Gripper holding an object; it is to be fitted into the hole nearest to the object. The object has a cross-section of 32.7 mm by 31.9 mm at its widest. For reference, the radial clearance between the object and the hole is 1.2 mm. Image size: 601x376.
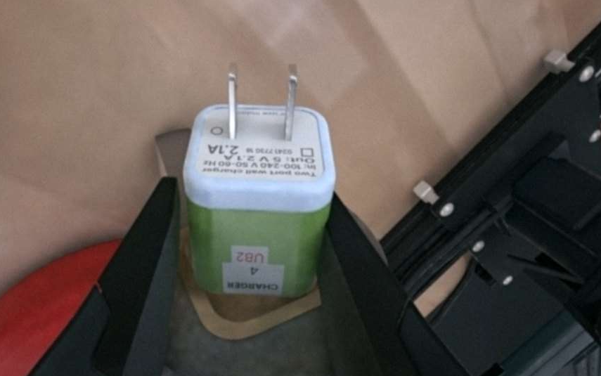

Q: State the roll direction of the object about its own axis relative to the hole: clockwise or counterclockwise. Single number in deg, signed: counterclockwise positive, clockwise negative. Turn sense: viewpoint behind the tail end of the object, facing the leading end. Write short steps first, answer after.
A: Across its leading end, its midline runs from (199, 247) to (312, 252)
Matched to the hole, that would run from (203, 270) to (303, 231)
So it's rolled about 29° clockwise
=> -29
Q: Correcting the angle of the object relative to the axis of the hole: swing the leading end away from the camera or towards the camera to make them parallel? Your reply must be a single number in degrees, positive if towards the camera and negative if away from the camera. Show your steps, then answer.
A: If it were straight, the object would be seen about 41° from end-on
It's seen about 39° from end-on
Its tail end leans 41 - 39 = 2° towards the camera, so its leading end points away from the camera
=> 2
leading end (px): (255, 250)
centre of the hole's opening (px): (255, 258)
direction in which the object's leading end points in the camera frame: [-0.01, 0.78, 0.63]
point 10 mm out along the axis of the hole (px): (255, 234)
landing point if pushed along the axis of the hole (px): (255, 258)
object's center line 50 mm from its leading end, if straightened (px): (259, 95)
